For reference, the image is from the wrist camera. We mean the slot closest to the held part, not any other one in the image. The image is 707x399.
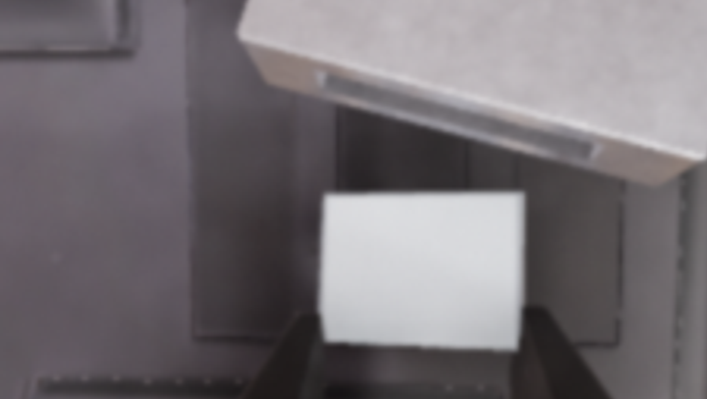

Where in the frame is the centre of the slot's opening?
(455, 116)

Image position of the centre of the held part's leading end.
(421, 194)

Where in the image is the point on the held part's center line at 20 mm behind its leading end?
(417, 343)

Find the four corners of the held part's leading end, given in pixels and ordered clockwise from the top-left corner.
(323, 193), (521, 192), (523, 195), (329, 196)

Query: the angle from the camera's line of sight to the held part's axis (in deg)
82 degrees

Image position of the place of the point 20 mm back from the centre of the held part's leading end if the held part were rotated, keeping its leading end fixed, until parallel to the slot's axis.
(381, 337)

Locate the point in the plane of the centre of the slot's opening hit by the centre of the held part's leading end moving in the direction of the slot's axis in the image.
(432, 155)

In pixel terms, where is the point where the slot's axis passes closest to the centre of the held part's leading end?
(442, 165)

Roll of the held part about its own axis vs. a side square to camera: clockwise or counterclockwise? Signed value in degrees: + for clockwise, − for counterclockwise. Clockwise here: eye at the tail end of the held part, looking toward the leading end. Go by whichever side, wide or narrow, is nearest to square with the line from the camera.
-13

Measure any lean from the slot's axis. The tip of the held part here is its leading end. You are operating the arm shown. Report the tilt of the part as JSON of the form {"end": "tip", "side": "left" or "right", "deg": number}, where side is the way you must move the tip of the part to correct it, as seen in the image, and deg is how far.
{"end": "tip", "side": "right", "deg": 14}

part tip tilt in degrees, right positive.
-14

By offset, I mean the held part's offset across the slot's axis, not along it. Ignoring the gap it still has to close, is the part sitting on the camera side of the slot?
No

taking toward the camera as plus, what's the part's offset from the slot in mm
-20.9 mm

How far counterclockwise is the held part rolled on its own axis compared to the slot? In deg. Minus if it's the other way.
13

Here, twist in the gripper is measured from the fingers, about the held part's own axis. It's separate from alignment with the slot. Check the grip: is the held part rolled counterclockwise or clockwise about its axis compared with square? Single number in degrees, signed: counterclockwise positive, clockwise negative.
14
